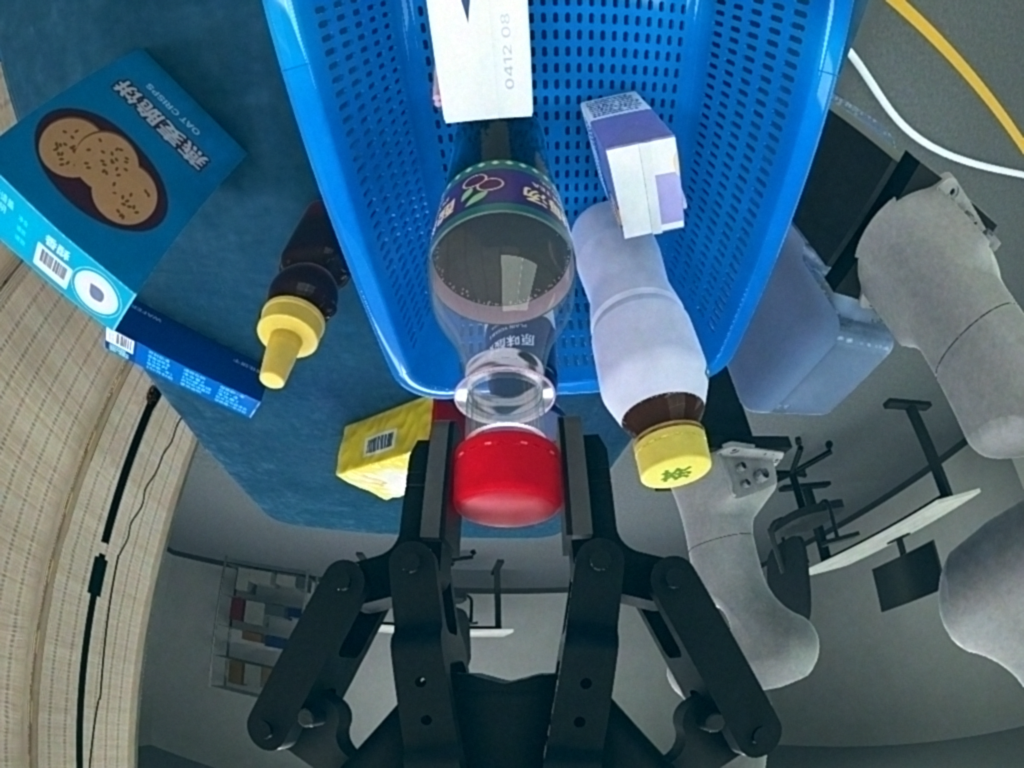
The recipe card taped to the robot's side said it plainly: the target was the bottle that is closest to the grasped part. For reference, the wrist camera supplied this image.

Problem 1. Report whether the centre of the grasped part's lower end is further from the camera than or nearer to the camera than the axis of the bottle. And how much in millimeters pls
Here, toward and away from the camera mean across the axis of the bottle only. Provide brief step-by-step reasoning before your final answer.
Leading end at [507, 457], bottle at [506, 443]
Gap along the axis ≈ 6.1 mm
Pushed straight on, it lands at [507, 438]
Its miss has a component of 4.8 px nearer to the camera
Scale that way ≈ 1.59 px/mm
Offset = 4.8 / 1.59 = 3.0 mm
Answer: 3.0 mm nearer
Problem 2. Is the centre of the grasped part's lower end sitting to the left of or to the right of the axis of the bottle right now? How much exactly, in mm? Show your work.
Leading end at [507, 457], bottle at [506, 443]
Gap along the axis ≈ 6.1 mm
Pushed straight on, it lands at [507, 438]
Its miss has a component of 1.0 px to the right
Scale that way ≈ 3.31 px/mm
Offset = 1.0 / 3.31 = 0.3 mm
Answer: 0.3 mm right
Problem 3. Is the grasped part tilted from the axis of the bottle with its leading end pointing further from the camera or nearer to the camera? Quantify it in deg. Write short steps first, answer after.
If it were straight, the grasped part would be seen about 63° from end-on
It's seen about 61° from end-on
Its back end leans 63 - 61 = 2° nearer to the camera, so its leading end points further from the camera
Answer: 2 deg further
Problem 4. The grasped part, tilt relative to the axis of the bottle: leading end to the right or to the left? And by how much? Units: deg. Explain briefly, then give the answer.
Leading end at [507, 457]
10 mm back along its center line: [507, 488]
If it were straight, that would be at [508, 488]
The difference has a component of 0.7 px to the left
At about 3.56 px/mm, that's 0.7 / 3.56 = 0.2 mm
Its back end leans asin(0.2 / 10) = 1° that way, so its leading end points to the right
Answer: 1 deg right
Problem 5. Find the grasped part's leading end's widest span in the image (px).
104
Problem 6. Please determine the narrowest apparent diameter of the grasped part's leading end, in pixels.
50
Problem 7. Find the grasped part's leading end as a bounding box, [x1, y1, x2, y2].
[455, 429, 559, 479]
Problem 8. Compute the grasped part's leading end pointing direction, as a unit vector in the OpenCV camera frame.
[-0.01, -0.79, 0.62]
